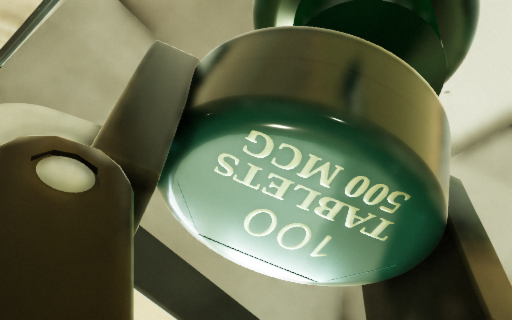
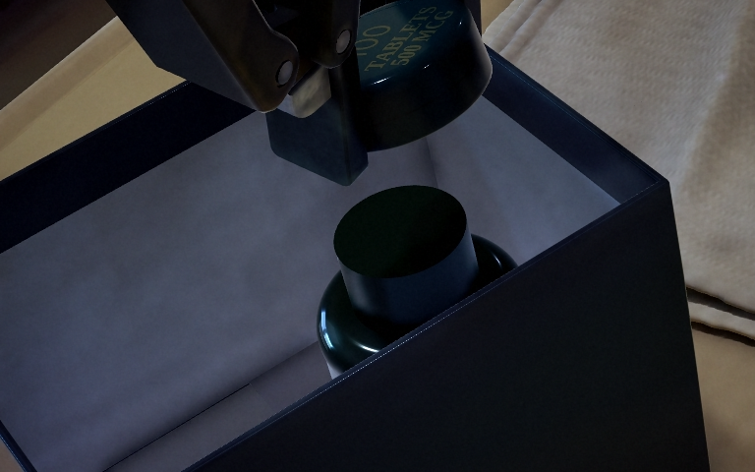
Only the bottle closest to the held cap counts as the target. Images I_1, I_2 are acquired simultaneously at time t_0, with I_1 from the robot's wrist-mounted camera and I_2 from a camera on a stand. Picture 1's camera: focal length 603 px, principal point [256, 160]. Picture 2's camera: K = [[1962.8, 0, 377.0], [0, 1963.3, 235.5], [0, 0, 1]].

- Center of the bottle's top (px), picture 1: [363, 74]
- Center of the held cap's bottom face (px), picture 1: [312, 131]
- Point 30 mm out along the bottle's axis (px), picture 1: [364, 170]
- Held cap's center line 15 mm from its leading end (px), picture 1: [290, 212]
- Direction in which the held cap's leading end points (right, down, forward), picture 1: [0.25, -0.75, 0.61]
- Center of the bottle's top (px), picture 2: [399, 230]
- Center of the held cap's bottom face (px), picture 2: [409, 100]
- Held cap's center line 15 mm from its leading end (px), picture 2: [382, 43]
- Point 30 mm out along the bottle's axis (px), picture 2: [371, 129]
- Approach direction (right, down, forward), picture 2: [0.21, 0.73, 0.65]
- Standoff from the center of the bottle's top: 31 mm
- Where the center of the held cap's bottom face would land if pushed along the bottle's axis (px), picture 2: [436, 204]
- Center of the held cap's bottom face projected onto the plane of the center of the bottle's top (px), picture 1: [322, 38]

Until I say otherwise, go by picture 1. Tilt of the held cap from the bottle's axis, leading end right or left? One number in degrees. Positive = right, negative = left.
7.8

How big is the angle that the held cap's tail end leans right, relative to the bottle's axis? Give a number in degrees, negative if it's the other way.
-7.8

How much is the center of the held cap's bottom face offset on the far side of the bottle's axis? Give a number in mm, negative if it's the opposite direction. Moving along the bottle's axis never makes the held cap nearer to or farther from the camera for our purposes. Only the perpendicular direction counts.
-7

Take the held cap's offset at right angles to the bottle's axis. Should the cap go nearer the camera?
No

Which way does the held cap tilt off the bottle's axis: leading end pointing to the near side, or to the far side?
Near side

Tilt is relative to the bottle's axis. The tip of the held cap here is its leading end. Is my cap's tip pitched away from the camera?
No.

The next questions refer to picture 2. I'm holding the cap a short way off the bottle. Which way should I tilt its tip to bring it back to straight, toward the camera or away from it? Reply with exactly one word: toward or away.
away

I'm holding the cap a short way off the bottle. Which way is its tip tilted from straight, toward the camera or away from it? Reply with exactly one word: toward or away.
toward
